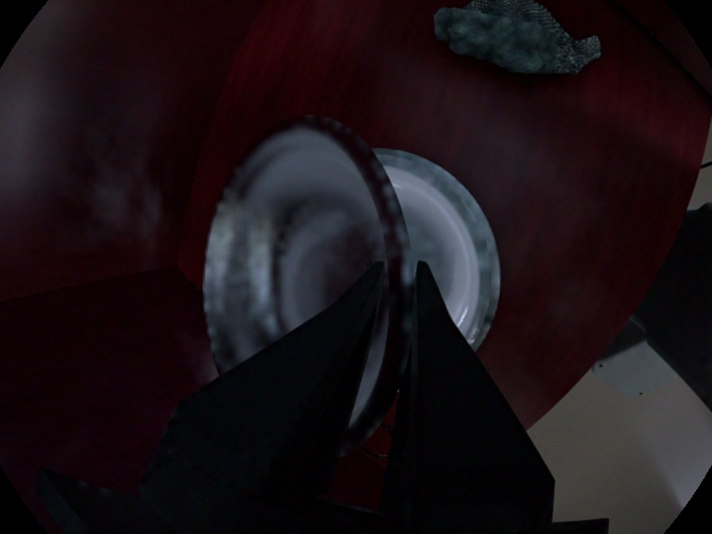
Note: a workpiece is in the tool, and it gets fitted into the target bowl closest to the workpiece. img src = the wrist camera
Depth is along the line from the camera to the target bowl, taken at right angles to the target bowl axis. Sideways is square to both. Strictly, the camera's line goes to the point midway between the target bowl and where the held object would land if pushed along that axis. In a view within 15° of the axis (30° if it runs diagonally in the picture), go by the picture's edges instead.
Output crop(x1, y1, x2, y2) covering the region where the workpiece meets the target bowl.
crop(210, 100, 590, 480)
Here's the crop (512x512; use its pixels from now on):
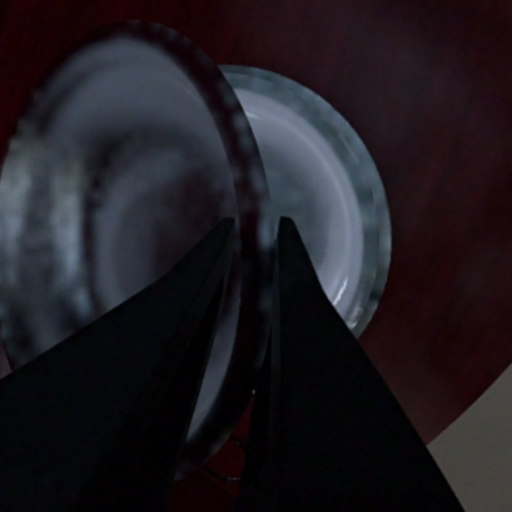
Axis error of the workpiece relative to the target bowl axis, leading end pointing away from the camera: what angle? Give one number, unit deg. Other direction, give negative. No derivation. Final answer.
-10.0
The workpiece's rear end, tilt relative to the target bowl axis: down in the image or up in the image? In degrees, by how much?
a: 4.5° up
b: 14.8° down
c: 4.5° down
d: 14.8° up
d
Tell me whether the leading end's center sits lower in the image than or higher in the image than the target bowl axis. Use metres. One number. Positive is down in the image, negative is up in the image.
-0.005
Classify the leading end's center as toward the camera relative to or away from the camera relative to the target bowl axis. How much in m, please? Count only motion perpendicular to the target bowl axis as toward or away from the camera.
away, 0.007 m
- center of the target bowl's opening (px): (204, 241)
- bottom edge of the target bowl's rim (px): (260, 375)
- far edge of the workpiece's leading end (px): (93, 282)
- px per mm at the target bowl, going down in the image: 1.9
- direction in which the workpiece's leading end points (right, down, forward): [0.66, 0.03, 0.75]
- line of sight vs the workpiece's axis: 47.7°
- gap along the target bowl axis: 0.038 m
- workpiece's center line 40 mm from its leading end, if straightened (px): (93, 276)
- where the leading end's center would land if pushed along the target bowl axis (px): (191, 238)
